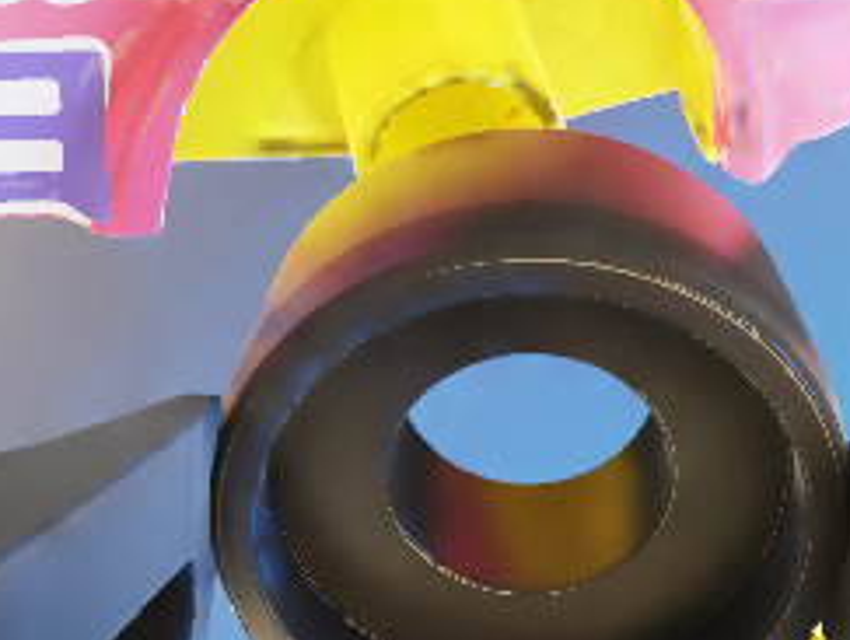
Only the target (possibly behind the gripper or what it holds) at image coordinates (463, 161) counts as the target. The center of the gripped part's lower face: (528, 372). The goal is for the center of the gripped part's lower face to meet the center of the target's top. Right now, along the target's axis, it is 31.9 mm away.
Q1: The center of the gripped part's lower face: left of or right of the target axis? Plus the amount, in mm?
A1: right, 0.1 mm
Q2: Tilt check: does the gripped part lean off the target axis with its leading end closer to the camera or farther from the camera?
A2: farther
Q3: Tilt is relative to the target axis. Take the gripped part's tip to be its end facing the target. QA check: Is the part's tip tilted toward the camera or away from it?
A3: The tip is tilted 10° away from the camera.
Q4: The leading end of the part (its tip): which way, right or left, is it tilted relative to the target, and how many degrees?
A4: Right, 8°
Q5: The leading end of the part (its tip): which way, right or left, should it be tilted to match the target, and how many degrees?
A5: Left, 8°
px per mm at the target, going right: 10.7
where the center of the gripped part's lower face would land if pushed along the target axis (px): (464, 161)
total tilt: 13 degrees
